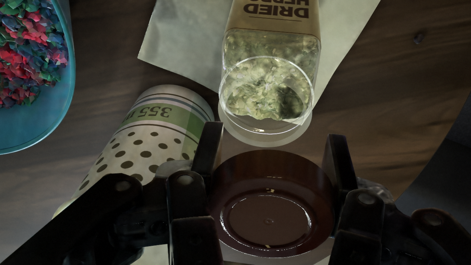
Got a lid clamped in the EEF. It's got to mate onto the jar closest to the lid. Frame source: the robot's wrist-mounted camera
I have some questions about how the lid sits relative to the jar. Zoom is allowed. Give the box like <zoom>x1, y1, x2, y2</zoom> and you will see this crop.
<zoom>130, 35, 360, 265</zoom>
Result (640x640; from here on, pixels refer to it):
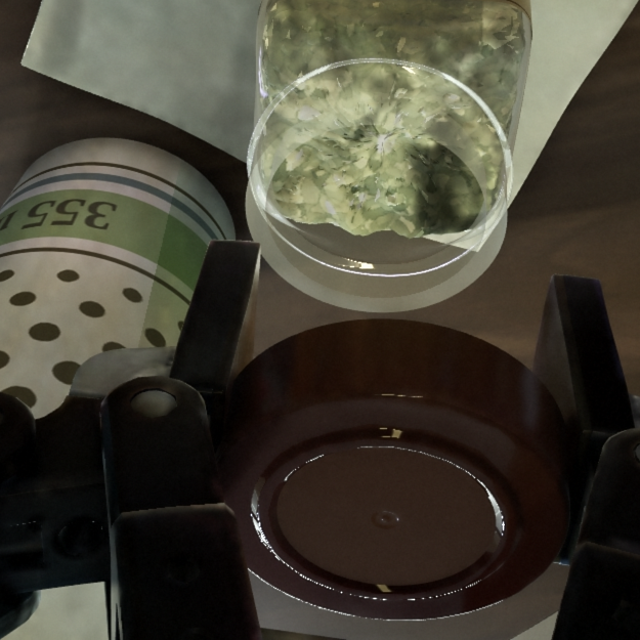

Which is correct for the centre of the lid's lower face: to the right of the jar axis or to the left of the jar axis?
Right

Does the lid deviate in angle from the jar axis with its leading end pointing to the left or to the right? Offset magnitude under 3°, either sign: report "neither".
neither

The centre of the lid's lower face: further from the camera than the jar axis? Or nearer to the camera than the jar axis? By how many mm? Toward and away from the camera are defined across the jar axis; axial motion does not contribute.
11 mm further

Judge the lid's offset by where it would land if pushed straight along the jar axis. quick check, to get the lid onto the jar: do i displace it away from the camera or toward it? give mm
toward the camera, 11 mm

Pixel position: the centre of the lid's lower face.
[390, 443]

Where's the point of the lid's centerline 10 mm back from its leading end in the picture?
[386, 504]

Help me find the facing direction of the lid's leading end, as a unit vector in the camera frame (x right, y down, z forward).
[0.11, -0.65, 0.75]

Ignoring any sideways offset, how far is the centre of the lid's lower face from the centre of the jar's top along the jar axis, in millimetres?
34 mm

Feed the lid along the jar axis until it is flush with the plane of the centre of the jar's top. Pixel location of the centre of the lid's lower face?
[402, 274]

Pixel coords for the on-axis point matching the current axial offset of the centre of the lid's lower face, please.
[358, 382]

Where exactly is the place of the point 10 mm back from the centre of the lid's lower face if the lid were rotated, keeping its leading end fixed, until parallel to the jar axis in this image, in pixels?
[386, 504]

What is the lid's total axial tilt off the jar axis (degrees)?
0.3
